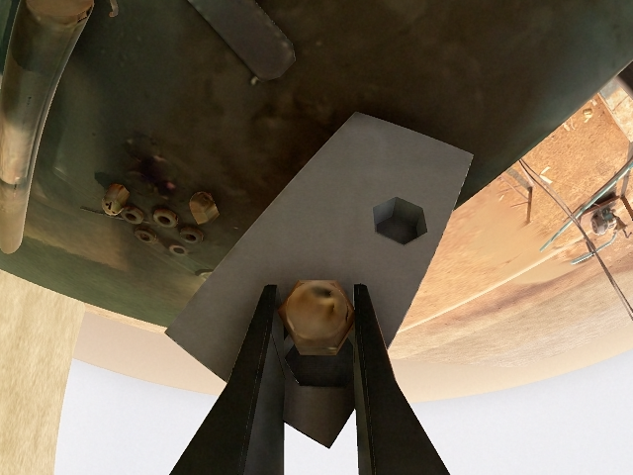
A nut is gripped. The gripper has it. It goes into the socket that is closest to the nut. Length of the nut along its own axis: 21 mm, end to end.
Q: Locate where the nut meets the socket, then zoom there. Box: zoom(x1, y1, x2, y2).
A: zoom(210, 230, 400, 420)
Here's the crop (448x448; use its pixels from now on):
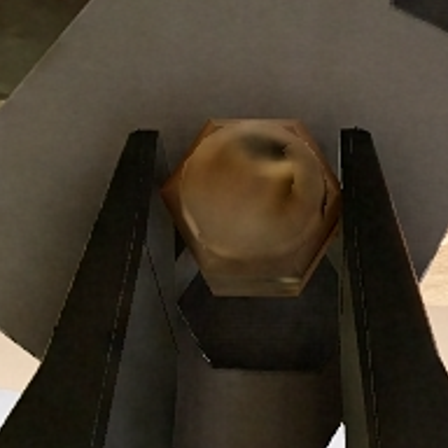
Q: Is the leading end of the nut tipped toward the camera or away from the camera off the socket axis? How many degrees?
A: Away, 5°
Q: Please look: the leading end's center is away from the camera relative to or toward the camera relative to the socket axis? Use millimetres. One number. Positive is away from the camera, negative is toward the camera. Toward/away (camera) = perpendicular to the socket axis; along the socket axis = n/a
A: 5
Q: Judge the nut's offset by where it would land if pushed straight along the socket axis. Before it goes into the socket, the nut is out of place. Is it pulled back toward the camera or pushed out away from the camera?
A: Pushed out
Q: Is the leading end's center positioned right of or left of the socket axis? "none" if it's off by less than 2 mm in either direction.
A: none
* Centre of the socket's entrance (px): (265, 284)
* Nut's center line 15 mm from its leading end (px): (252, 194)
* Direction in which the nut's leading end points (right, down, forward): [0.04, 0.49, 0.87]
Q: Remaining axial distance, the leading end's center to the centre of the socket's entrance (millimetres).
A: Hard to tell from nearly end-on: about 4 to 15 mm. A side view would settle it.
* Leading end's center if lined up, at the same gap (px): (263, 271)
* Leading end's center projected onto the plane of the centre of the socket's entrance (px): (259, 245)
